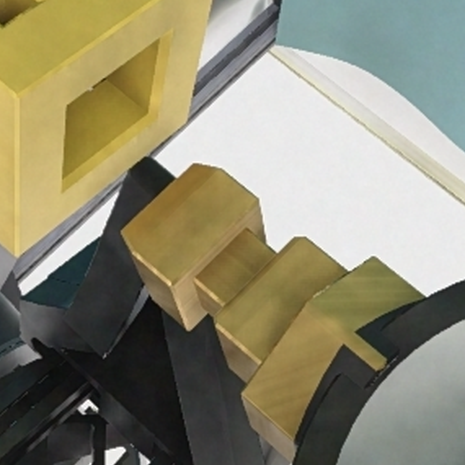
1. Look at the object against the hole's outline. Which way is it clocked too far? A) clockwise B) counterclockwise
B

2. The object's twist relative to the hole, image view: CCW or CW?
CCW

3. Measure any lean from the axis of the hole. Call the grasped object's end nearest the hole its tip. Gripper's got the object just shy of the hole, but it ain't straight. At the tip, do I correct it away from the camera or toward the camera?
Toward

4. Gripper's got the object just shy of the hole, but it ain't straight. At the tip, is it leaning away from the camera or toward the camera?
Away

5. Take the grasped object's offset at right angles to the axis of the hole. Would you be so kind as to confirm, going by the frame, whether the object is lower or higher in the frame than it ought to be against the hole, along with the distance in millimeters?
Lower, 4.9 mm

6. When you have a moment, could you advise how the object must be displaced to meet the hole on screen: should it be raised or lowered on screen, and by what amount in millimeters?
Raised, 4.9 mm

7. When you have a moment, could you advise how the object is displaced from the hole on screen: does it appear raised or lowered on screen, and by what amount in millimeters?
Lowered, 4.9 mm

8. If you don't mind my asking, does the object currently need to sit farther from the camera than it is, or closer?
closer

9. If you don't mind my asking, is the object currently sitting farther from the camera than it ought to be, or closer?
farther
